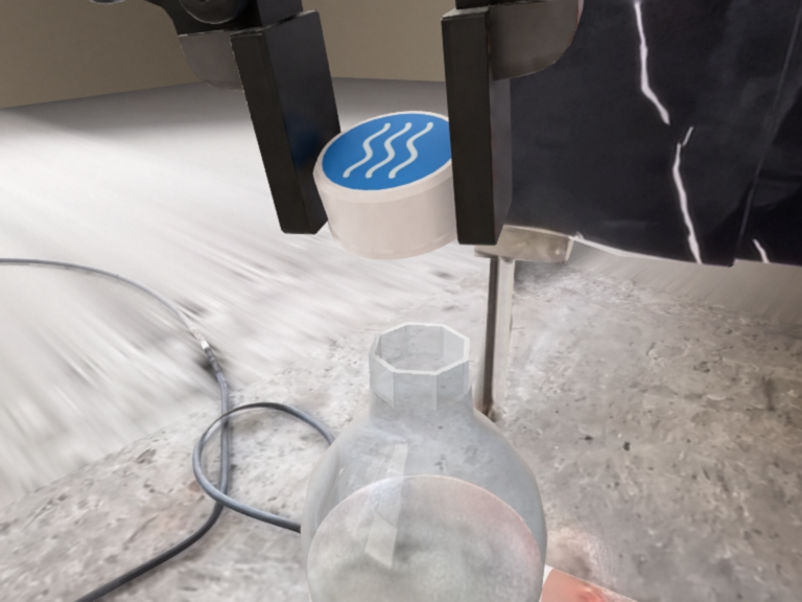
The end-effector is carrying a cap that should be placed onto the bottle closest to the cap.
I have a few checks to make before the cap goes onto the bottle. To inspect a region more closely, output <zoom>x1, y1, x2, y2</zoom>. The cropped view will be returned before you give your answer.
<zoom>210, 100, 610, 500</zoom>
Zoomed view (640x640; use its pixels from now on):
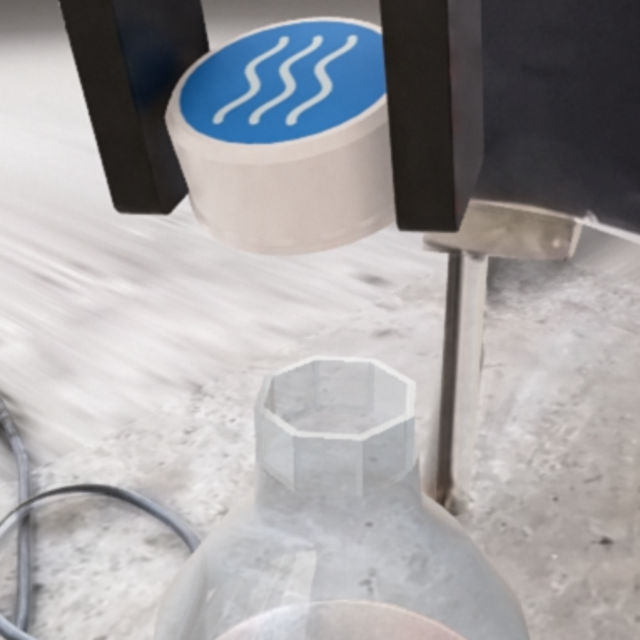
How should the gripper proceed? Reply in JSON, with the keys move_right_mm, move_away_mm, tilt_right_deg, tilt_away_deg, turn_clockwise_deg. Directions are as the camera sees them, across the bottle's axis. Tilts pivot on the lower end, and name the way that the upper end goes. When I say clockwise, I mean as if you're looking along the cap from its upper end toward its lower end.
{"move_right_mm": 3.3, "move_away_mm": 8.5, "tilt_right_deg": 10, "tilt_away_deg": 18, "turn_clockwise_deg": 0}
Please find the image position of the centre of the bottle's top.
(336, 394)
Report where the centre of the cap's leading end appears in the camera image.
(310, 173)
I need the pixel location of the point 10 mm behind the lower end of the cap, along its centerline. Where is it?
(295, 106)
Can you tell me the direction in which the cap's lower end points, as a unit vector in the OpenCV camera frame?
[0.19, 0.69, 0.69]
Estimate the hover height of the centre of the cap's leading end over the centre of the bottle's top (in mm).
38
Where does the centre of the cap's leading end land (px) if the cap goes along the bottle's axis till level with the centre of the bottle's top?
(314, 424)
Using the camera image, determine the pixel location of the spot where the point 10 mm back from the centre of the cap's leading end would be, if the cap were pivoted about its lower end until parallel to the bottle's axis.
(309, 95)
